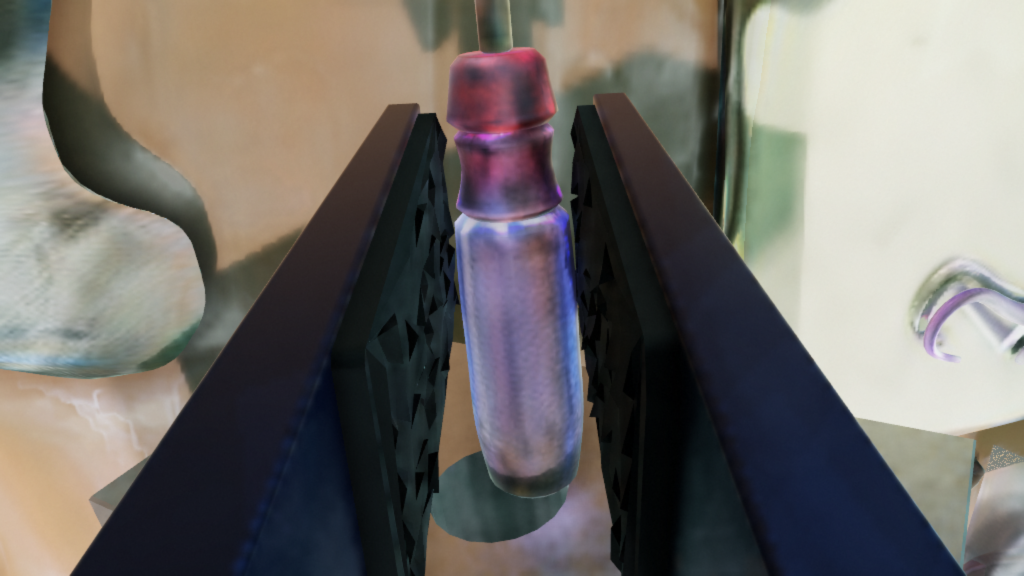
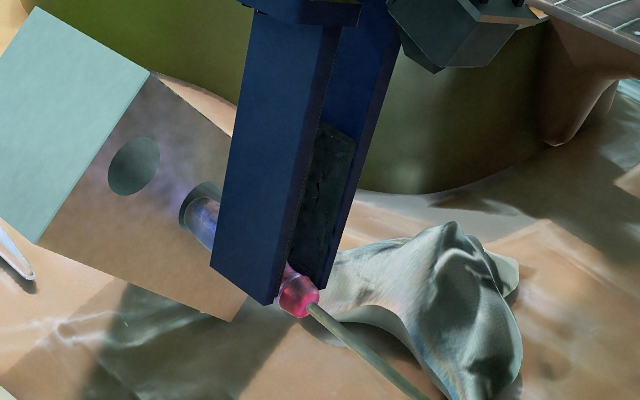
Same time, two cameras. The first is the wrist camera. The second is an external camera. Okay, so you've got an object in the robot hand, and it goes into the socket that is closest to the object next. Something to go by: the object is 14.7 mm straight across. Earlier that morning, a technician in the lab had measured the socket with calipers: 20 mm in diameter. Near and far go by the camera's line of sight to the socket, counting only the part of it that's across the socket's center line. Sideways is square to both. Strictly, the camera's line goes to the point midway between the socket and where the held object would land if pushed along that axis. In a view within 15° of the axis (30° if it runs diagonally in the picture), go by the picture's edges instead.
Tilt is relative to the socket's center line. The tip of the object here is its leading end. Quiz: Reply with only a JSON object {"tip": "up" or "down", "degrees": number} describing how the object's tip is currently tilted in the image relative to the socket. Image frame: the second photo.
{"tip": "up", "degrees": 4.8}
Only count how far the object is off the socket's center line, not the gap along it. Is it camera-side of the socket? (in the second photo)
Yes.
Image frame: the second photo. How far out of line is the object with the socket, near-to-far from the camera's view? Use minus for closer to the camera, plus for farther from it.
-5 mm
